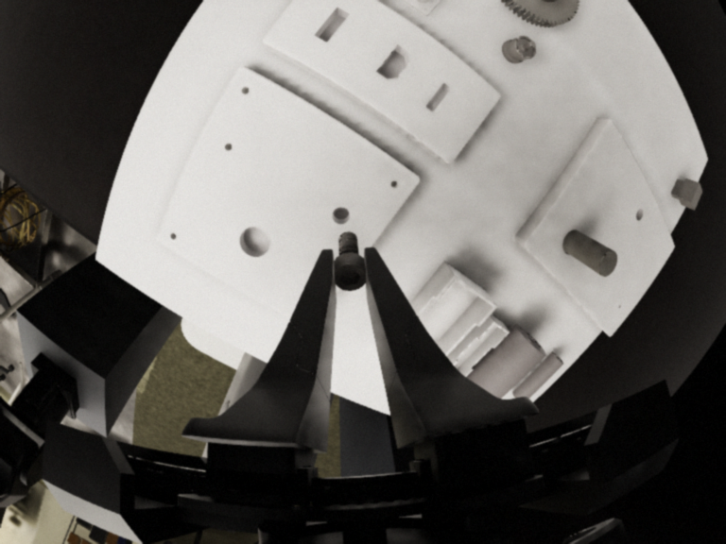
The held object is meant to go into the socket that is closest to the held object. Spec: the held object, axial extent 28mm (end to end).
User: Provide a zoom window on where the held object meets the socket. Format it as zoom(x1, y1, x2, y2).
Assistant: zoom(280, 180, 390, 290)
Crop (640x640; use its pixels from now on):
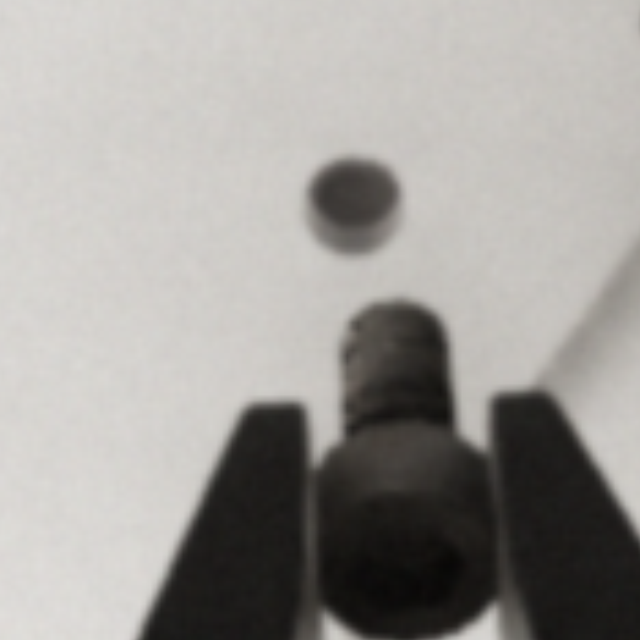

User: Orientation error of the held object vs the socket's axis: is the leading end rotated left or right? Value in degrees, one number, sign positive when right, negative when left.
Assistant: 0

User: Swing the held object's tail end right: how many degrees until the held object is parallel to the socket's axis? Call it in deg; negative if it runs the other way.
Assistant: 0

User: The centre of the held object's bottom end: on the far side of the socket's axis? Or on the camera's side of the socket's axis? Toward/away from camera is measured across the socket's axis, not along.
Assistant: far side

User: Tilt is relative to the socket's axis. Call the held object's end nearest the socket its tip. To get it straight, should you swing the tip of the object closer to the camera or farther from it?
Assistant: farther

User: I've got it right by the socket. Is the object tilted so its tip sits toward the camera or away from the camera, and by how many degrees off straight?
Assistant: Tip toward the camera, 12°

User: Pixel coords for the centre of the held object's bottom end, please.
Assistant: (394, 342)

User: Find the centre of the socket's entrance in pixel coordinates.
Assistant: (354, 207)

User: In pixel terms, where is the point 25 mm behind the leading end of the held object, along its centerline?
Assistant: (405, 540)

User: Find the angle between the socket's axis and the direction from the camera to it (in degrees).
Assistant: 15°

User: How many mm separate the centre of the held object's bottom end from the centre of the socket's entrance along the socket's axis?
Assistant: Hard to tell when looking along the axis: probably 12 to 29 mm. A side view would help.

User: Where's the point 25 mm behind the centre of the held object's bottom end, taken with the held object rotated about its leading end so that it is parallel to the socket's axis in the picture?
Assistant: (403, 470)

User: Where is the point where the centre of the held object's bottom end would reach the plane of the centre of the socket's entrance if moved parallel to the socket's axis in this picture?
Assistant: (387, 246)

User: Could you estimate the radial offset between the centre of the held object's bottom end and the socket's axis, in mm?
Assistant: 4.7 mm
